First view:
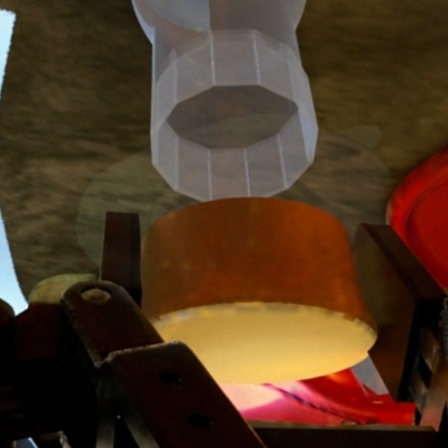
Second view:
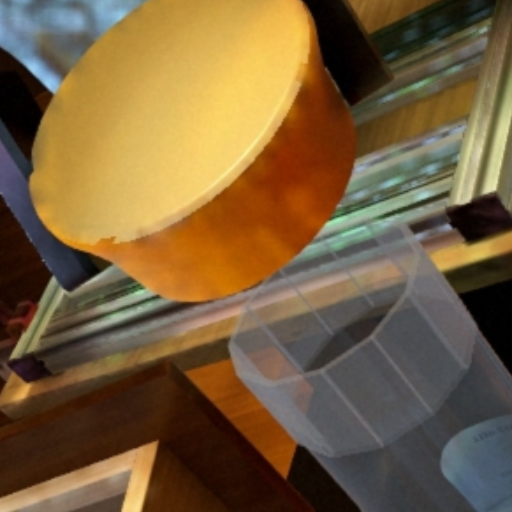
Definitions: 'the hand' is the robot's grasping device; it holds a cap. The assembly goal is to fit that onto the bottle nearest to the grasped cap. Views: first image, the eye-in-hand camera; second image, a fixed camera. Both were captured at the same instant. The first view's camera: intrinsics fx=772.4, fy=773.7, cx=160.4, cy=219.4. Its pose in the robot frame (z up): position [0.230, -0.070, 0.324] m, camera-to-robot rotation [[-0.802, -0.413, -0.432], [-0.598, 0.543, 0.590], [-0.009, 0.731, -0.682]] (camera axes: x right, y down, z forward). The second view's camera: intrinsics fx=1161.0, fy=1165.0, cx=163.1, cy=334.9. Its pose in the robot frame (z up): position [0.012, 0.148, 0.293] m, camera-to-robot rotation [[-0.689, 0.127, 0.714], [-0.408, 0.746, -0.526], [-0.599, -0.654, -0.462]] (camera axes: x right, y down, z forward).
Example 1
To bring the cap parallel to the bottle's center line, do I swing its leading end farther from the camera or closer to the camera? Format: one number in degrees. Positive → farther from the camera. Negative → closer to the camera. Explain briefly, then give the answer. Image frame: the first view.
Leading end at [244, 246]
20 mm back along its center line: [247, 333]
If it were straight, that would be at [250, 321]
The difference has a component of 14.6 px farther from the camera
At about 2.82 px/mm, that's 14.6 / 2.82 = 5.2 mm
Its tail end leans asin(5.2 / 20) = 15° that way, so its leading end points closer to the camera
So: 15

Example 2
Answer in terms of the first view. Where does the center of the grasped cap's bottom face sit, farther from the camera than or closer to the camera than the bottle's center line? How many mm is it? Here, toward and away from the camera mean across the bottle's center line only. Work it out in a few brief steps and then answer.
The first view: leading end at [244, 246], bottle at [233, 146]
The second view: leading end at [235, 187], bottle at [321, 297]
Let g be the gap along the axis, d the offset away from the first view's camera, and s the offset to the right in the first view
s ≈ 0.4 mm
In the first view it looks 22.1 mm out along the axis: 0.67 g + 0.75 d = 22.1
In the second view it looks 23.3 mm out along the axis: 0.86 g - 0.52 d - 0.01 s = 23.3
Solving: g = 29.2 mm, d = 3.4 mm
So: Farther, 3.4 mm

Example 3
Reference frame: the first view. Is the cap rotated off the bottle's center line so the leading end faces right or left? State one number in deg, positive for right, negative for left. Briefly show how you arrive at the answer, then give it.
Leading end at [244, 246]
20 mm back along its center line: [247, 333]
If it were straight, that would be at [250, 321]
The difference has a component of 3.6 px left
At about 4.9 px/mm, that's 3.6 / 4.9 = 0.7 mm
Its tail end leans asin(0.7 / 20) = 2° that way, so its leading end points right
So: 2
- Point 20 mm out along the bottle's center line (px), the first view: [238, 205]
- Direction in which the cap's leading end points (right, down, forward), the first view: [0.01, -0.88, 0.47]
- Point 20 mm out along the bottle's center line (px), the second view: [259, 220]
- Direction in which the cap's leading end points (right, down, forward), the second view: [0.56, 0.49, 0.67]
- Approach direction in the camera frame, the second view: [0.60, 0.65, 0.46]
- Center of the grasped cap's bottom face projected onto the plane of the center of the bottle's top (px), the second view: [328, 304]
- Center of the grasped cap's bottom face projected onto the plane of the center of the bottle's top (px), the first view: [236, 156]
